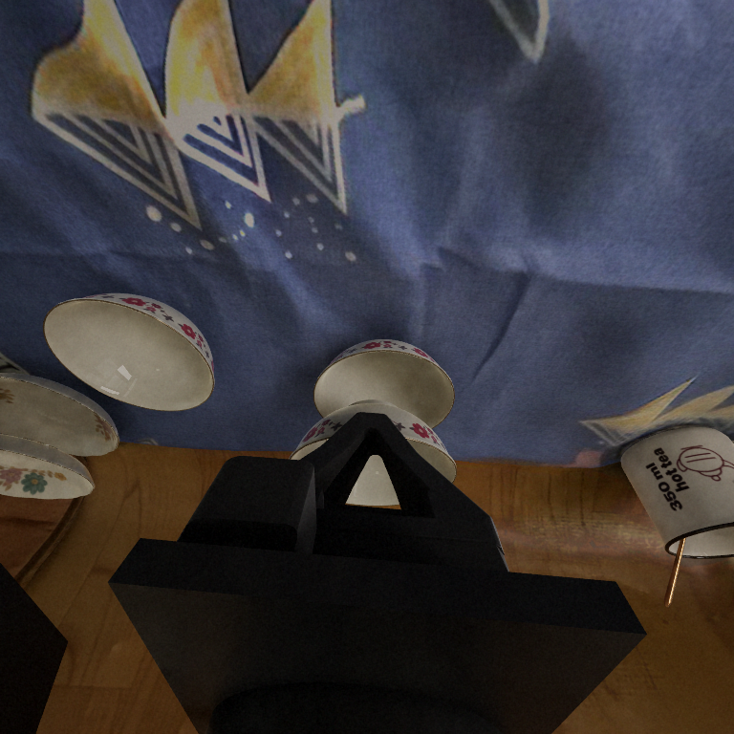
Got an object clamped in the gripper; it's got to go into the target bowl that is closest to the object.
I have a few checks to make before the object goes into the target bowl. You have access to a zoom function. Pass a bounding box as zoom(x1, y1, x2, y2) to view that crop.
zoom(260, 270, 520, 530)
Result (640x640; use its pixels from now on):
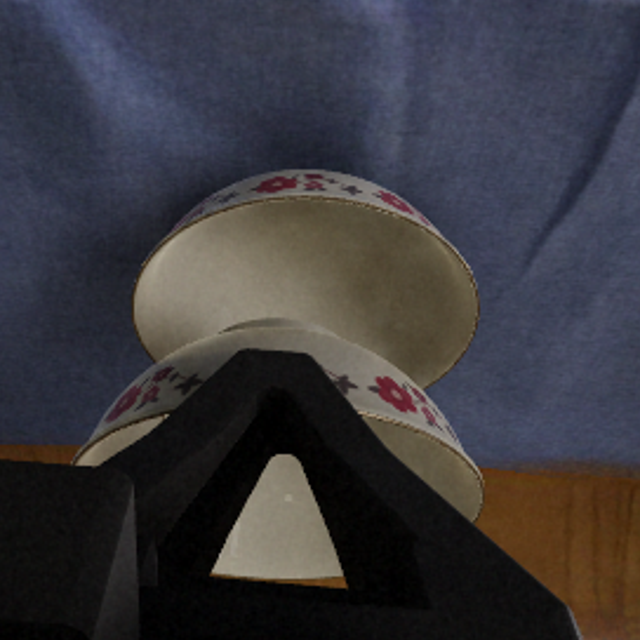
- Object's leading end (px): [277, 362]
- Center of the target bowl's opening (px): [303, 324]
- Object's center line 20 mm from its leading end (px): [275, 434]
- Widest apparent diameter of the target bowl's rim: 334 px
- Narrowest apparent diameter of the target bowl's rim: 214 px
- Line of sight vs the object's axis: 57 deg
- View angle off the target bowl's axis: 51 deg
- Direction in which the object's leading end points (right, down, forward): [0.03, -0.74, 0.67]
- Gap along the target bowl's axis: 12.2 mm
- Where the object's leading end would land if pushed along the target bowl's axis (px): [278, 325]
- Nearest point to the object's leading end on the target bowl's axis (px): [303, 362]
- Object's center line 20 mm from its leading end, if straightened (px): [275, 432]
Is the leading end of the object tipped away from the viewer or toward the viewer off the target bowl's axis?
Toward
